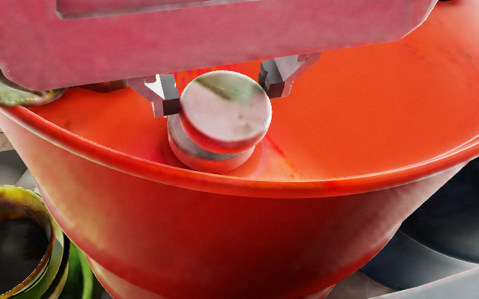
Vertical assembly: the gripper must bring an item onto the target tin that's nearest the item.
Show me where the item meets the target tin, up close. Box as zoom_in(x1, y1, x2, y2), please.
zoom_in(120, 40, 300, 220)
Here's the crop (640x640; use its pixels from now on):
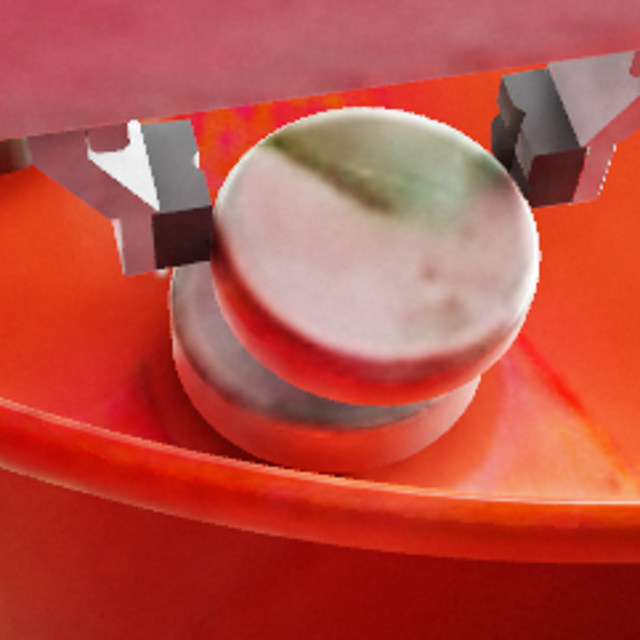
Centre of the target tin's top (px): (333, 293)
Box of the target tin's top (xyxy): [168, 169, 493, 432]
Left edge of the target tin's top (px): (170, 278)
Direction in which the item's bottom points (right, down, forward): [-0.12, 0.46, 0.88]
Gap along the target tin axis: 11.5 mm
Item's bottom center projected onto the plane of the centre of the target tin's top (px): (368, 304)
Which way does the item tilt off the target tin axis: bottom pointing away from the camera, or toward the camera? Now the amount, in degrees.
Away, 4 degrees
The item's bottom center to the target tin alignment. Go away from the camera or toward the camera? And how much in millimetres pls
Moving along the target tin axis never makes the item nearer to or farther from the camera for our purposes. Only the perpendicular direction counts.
Away, 1.6 mm
